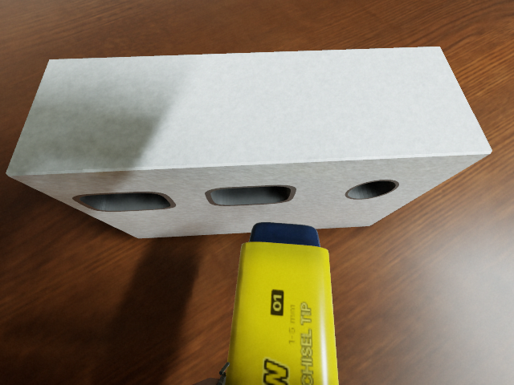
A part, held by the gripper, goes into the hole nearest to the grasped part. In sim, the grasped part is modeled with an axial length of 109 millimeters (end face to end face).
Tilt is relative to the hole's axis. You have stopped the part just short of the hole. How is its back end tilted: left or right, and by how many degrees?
Left, 7°
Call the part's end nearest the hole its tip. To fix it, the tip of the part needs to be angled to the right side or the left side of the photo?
It needs to be angled to the left side.
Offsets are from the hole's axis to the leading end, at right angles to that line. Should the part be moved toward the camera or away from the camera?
away from the camera
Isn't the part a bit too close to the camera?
Yes
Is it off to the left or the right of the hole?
right
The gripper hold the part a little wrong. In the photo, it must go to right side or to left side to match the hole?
Left side
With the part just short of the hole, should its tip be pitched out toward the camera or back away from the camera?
Out toward the camera
